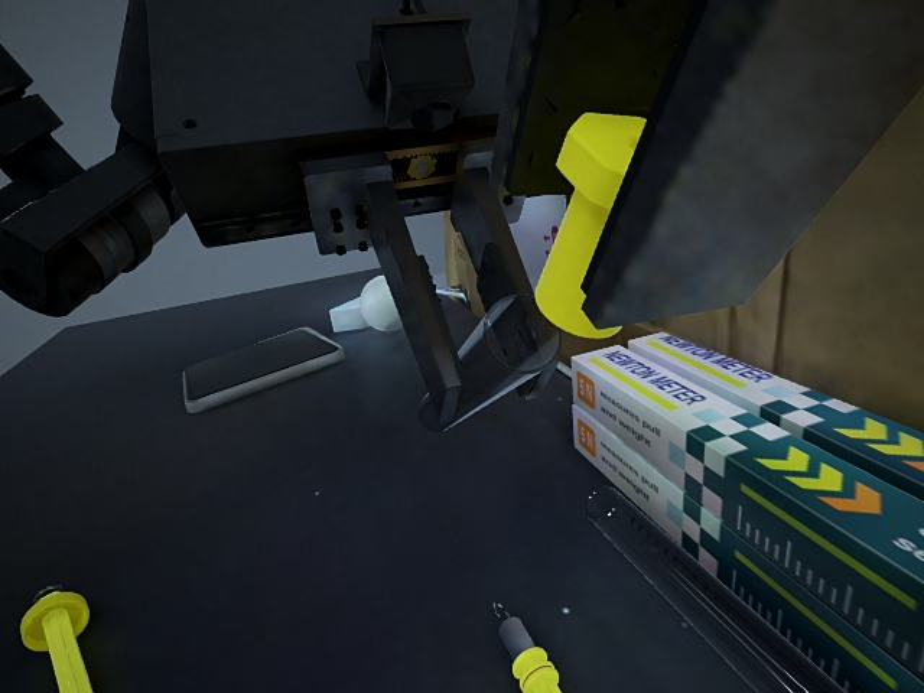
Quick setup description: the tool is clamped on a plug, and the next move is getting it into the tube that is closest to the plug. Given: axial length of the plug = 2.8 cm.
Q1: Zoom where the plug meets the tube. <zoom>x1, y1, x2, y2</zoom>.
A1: <zoom>430, 250, 670, 490</zoom>
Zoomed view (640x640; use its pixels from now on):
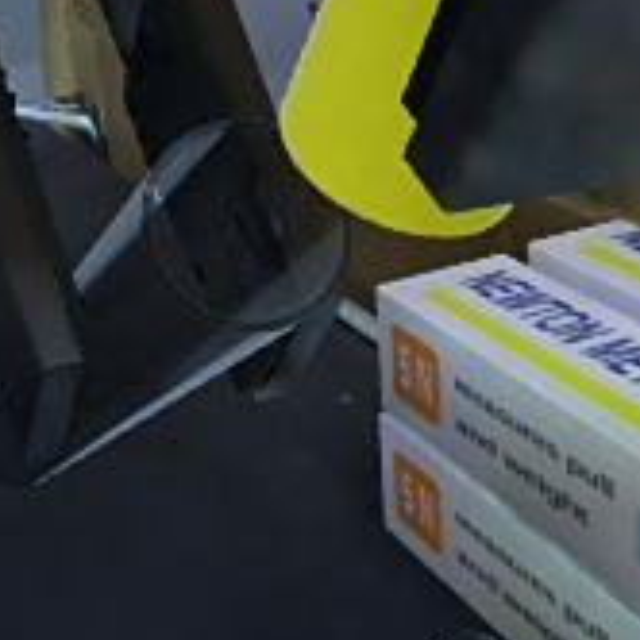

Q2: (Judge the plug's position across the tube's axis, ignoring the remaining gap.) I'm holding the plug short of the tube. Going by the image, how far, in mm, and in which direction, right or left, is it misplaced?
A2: 1.0 mm, right

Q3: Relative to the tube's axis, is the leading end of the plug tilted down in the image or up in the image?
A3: Down

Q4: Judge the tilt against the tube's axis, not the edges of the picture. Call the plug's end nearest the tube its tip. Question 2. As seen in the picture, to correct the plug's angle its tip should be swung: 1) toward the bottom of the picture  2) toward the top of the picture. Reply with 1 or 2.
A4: 2
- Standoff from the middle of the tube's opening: 0.0283 m
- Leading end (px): (395, 153)

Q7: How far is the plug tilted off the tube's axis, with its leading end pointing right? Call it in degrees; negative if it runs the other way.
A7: -3

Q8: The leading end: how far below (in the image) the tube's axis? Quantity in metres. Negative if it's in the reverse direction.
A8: 0.0032

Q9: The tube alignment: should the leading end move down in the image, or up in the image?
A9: Up
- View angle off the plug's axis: 55 degrees
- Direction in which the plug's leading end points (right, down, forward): [-0.21, 0.69, 0.69]
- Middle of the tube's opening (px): (249, 222)
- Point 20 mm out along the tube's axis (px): (333, 146)
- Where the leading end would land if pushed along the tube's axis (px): (262, 260)
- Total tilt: 30 degrees
